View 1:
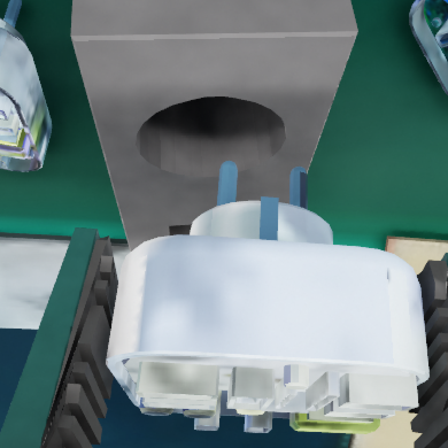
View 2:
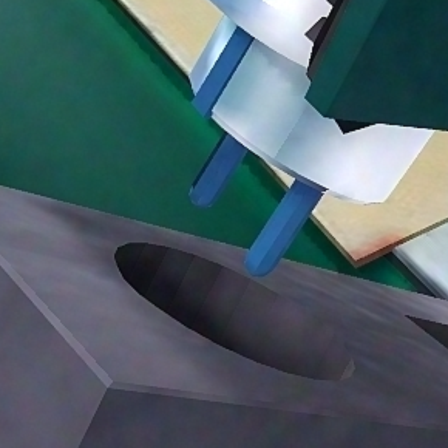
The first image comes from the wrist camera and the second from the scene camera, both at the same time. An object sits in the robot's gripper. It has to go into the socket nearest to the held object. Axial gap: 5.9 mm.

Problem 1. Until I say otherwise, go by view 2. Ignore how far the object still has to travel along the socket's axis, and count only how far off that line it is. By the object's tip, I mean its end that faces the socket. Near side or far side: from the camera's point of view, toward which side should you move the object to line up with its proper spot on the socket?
Near side

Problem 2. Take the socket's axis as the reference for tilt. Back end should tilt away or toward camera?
away

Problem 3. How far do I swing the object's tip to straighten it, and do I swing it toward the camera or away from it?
6°, toward the camera

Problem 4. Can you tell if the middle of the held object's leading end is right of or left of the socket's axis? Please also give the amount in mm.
left, 6.7 mm

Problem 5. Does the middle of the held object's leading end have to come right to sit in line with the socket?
yes

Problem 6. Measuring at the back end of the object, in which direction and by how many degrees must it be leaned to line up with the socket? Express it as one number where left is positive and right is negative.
+6°

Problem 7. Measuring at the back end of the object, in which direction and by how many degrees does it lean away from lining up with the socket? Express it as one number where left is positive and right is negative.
-6°
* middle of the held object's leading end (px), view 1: (264, 165)
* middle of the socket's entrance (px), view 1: (212, 141)
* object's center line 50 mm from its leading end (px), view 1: (256, 354)
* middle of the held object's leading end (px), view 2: (223, 237)
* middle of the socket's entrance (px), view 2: (236, 308)
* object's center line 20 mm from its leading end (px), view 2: (289, 134)
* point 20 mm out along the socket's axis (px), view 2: (296, 191)
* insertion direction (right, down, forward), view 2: [-0.45, 0.87, 0.20]
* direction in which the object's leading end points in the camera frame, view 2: [-0.53, 0.79, 0.31]
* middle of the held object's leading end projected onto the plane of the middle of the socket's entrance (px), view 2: (207, 269)
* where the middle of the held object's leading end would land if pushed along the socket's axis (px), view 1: (261, 146)

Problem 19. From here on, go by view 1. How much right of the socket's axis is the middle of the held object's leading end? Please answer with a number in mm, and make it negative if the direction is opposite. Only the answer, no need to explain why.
13.2

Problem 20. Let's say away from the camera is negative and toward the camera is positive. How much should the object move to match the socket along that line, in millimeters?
+5.6 mm

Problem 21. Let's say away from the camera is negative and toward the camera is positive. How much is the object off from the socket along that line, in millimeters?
-5.6 mm
